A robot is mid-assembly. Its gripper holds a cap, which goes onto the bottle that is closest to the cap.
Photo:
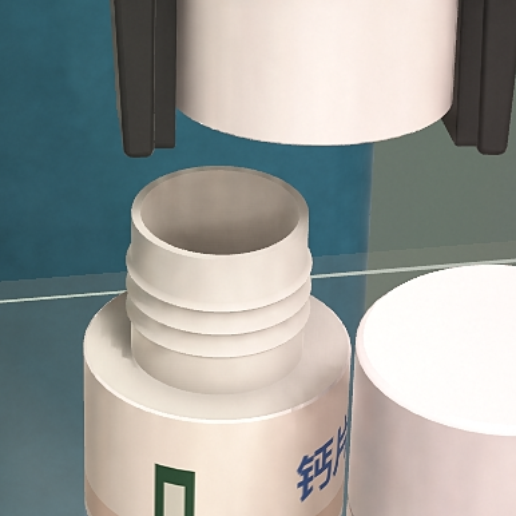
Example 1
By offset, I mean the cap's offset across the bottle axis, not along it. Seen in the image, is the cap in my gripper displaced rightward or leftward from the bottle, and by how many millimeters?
Rightward, 12.4 mm
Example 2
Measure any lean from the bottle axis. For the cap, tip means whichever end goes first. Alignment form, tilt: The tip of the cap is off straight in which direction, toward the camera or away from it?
The tip is off straight by 9° toward the camera.
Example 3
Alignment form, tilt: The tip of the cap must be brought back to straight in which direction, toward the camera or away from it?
The tip must be brought back 9° away from the camera.
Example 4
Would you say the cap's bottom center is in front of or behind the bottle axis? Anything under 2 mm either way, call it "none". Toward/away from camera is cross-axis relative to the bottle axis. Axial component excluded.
none
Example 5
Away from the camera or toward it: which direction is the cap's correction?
Away from the camera.
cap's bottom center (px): [310, 94]
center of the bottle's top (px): [220, 211]
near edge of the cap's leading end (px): [310, 146]
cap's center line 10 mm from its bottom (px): [312, 27]
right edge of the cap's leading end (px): [452, 98]
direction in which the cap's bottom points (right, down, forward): [0.00, 0.91, 0.42]
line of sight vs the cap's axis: 69 deg
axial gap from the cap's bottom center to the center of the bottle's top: 20.7 mm
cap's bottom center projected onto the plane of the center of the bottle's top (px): [305, 217]
